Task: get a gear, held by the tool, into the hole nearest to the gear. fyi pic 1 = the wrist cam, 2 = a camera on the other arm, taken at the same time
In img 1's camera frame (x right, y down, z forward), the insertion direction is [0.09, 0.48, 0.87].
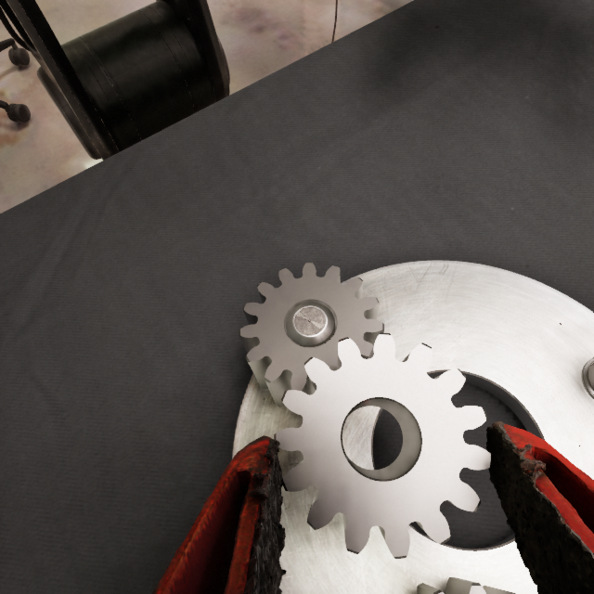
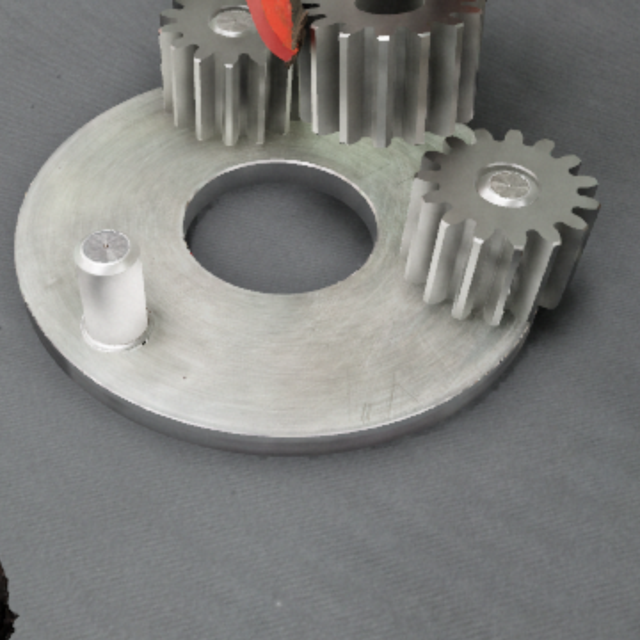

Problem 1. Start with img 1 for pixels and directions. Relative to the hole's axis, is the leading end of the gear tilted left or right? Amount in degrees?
0°
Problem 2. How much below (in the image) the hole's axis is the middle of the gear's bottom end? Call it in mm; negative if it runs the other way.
+0.9
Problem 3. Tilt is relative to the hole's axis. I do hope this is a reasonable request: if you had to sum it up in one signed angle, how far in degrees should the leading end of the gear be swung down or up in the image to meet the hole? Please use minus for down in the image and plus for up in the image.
-12°
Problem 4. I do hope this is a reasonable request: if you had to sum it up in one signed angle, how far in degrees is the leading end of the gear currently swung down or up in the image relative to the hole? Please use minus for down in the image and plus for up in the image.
+12°
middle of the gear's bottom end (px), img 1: (371, 437)
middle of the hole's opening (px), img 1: (458, 452)
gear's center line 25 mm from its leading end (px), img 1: (381, 438)
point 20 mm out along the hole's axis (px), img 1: (475, 437)
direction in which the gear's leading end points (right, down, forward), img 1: [0.08, 0.29, 0.95]
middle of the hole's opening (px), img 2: (279, 222)
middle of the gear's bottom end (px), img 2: (386, 108)
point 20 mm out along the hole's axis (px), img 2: (283, 160)
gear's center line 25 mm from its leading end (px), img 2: (389, 3)
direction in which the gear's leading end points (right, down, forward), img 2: [0.07, 0.74, 0.67]
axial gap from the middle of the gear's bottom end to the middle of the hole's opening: 27.2 mm
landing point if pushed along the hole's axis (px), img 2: (373, 196)
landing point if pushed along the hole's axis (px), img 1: (366, 456)
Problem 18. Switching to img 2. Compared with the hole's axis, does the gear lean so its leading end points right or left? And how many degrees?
right, 6°
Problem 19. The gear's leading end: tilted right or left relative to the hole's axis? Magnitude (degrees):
right, 6°
